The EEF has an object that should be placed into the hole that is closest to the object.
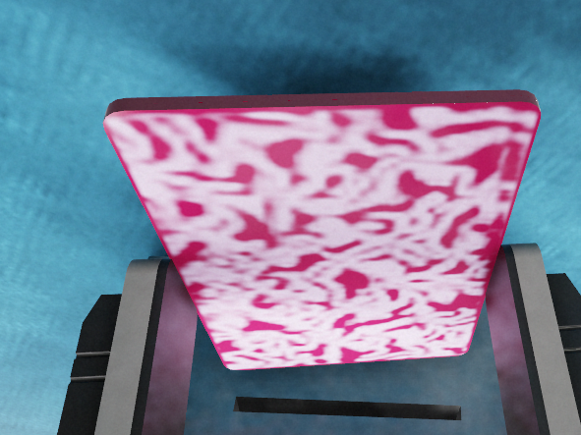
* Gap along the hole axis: 21.3 mm
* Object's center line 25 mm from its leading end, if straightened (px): (352, 300)

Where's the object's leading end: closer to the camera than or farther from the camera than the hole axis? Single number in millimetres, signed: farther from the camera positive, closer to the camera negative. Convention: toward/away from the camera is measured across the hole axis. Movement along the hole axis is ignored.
+2.9

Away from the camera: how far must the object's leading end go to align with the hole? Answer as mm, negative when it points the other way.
-2.9

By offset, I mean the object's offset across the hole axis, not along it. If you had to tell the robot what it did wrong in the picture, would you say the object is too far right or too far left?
I'd say it's too far left.
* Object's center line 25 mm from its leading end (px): (345, 313)
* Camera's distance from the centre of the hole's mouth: 17.8 cm
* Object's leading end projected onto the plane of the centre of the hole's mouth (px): (347, 398)

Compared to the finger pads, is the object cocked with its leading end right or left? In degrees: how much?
0°
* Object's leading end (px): (349, 358)
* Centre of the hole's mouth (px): (349, 408)
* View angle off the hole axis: 26°
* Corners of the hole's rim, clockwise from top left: (236, 396), (460, 405), (461, 420), (233, 411)

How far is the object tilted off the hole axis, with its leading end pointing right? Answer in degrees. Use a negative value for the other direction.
+3

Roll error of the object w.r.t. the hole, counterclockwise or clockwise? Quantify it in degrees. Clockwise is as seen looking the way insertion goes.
5° counterclockwise

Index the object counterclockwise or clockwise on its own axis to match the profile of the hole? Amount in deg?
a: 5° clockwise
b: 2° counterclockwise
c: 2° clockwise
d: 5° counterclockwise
a

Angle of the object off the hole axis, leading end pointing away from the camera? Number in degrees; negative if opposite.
+8
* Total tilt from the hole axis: 8°
